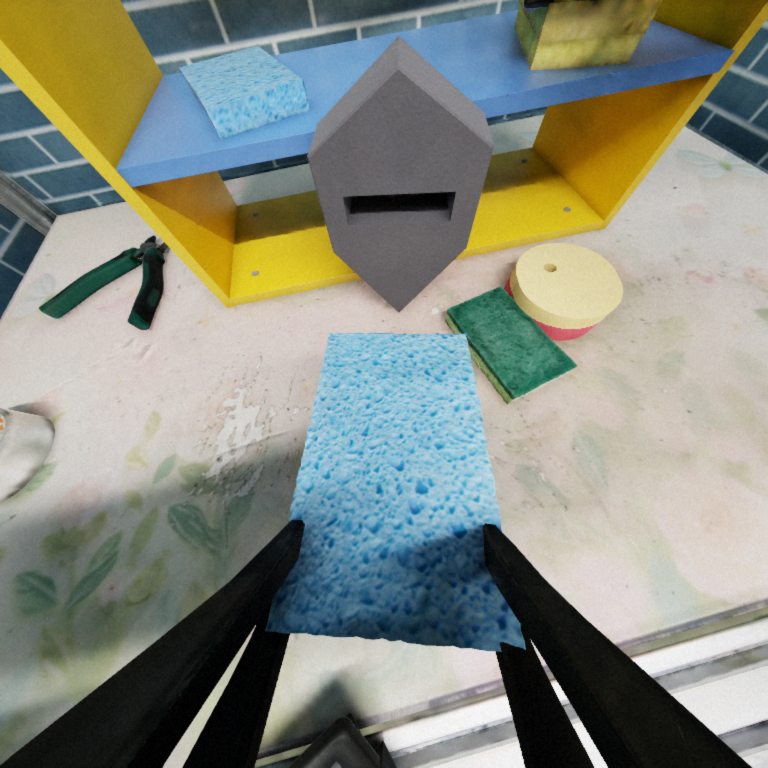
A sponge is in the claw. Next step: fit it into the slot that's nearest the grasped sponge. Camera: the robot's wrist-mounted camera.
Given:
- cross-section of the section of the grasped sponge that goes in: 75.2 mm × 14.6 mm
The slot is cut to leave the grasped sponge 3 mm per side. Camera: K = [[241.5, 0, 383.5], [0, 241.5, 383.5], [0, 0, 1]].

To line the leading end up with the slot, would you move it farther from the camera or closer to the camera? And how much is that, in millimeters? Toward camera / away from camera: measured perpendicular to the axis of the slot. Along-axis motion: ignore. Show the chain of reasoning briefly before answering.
Leading end at [396, 340], slot at [398, 209]
Gap along the axis ≈ 116.1 mm
Pushed straight in, it lands at [398, 213]
Its miss has a component of 4.3 px farther from the camera
Scale that way ≈ 1.39 px/mm
Offset = 4.3 / 1.39 = 3.1 mm
=> closer, 3.1 mm
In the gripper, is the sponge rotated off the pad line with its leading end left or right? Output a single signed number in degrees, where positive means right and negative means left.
1
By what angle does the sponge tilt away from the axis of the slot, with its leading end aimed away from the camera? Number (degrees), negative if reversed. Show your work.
If it were straight, the sponge would be seen about 56° from end-on
It's seen about 48° from end-on
Its back end leans 56 - 48 = 8° closer to the camera, so its leading end points farther from the camera
=> 8
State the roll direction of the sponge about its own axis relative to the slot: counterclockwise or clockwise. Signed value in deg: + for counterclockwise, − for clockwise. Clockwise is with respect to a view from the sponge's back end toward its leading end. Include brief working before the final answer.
Across its leading end, its midline runs from [331, 340] to [463, 341]
Matched to the slot, that would run from [331, 341] to [463, 340]
So it's rolled about 1° clockwise
=> -1
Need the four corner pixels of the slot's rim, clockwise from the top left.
[342, 196], [456, 191], [450, 221], [348, 225]
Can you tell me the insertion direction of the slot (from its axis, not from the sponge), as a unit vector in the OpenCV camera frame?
[0.03, -0.91, 0.41]
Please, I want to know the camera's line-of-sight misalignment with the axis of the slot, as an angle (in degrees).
30°
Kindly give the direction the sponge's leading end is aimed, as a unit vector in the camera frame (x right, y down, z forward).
[0.04, -0.85, 0.53]
